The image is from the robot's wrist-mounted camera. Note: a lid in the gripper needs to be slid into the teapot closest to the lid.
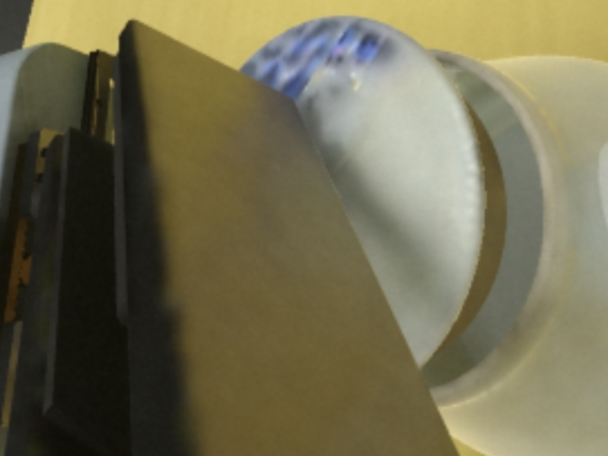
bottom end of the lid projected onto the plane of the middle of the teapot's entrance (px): [386, 214]
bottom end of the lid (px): [372, 211]
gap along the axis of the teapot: 0.39 cm
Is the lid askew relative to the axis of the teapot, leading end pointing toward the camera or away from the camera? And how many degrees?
2° away
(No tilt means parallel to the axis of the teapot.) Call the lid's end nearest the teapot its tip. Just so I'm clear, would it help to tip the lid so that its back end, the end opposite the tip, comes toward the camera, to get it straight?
No
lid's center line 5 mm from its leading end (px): [354, 207]
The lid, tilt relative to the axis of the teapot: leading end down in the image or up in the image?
up
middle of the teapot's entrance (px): [391, 215]
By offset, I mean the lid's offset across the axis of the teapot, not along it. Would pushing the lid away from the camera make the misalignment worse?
Yes
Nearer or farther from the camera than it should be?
farther
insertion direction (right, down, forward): [0.75, 0.29, 0.59]
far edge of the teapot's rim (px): [282, 188]
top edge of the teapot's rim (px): [423, 57]
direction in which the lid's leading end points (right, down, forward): [0.74, 0.24, 0.63]
